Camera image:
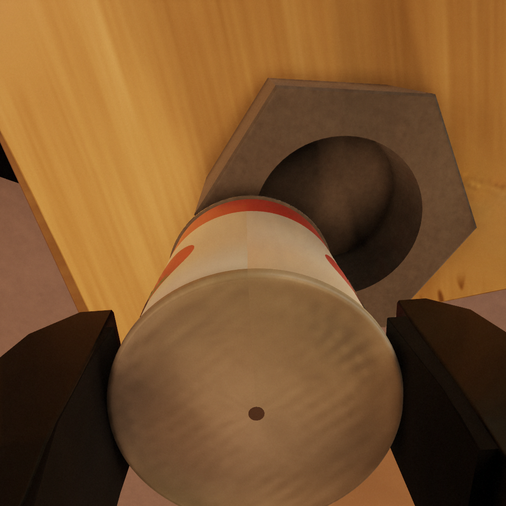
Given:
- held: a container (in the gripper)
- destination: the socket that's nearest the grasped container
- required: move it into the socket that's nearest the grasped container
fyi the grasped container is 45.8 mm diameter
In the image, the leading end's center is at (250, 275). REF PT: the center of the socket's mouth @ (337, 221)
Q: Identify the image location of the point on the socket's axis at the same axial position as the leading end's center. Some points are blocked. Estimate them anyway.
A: (341, 229)

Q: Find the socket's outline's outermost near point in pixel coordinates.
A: (320, 139)

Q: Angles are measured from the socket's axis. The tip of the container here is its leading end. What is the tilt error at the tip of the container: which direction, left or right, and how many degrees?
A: Left, 1.8°

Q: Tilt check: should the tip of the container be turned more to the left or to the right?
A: right

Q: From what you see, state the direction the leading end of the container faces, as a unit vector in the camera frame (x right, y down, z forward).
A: [-0.02, -0.31, 0.95]

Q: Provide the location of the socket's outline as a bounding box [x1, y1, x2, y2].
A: [253, 136, 422, 294]

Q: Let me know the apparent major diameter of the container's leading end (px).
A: 163 px

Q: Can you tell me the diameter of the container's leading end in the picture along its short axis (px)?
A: 151 px

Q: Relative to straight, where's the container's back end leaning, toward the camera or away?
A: It's leaning toward the camera.

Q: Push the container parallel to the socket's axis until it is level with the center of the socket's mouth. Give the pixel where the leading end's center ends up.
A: (250, 266)

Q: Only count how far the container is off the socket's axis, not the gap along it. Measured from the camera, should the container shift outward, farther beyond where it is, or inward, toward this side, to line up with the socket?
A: Inward

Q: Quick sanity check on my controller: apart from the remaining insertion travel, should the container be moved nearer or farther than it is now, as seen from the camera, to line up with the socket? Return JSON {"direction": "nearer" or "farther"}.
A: {"direction": "nearer"}
